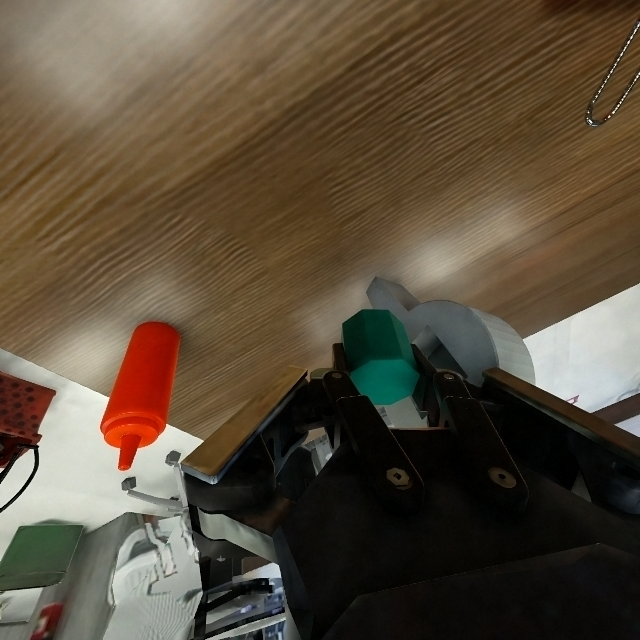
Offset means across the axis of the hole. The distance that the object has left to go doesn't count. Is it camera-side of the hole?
No.
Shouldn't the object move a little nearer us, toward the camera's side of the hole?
Yes
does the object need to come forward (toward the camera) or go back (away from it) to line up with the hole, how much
forward, 4.4 mm
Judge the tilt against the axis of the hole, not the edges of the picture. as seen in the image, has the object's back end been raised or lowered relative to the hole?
it's been raised.
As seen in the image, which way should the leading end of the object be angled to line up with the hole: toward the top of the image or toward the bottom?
top
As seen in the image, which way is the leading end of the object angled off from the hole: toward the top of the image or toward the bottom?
bottom
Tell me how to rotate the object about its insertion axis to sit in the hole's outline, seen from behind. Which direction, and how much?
Counterclockwise, 7 degrees
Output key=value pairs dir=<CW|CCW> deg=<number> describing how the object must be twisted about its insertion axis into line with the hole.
dir=CCW deg=7
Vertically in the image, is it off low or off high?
Low
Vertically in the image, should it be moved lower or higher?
Higher
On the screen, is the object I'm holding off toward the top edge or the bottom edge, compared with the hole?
bottom
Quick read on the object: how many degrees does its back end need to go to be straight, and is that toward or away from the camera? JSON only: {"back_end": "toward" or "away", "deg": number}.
{"back_end": "away", "deg": 8}
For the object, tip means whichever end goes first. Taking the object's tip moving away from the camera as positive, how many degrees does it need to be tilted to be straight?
-8°
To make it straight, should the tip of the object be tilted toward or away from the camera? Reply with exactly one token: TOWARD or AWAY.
TOWARD
